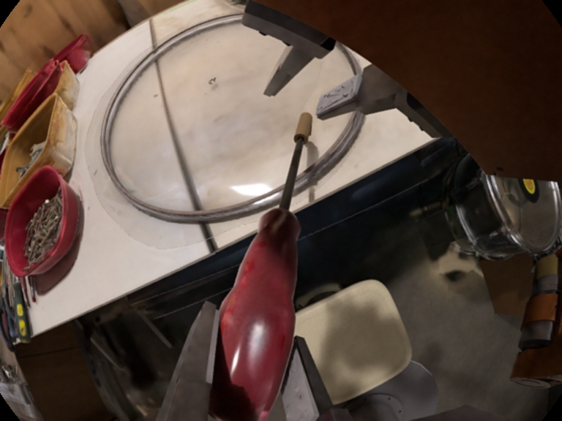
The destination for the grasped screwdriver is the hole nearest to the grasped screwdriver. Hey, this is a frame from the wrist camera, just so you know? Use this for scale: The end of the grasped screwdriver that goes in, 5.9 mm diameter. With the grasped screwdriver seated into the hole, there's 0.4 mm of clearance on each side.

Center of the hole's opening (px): [300, 139]
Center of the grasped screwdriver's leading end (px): [301, 138]
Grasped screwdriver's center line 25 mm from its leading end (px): [297, 153]
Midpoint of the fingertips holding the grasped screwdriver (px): [249, 336]
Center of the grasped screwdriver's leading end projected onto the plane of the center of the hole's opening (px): [301, 137]
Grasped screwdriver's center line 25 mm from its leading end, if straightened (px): [296, 156]
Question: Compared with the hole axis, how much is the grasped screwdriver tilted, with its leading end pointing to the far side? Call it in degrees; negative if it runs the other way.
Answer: +7.3
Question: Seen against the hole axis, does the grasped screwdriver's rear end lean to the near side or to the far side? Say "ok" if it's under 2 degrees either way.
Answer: Near side
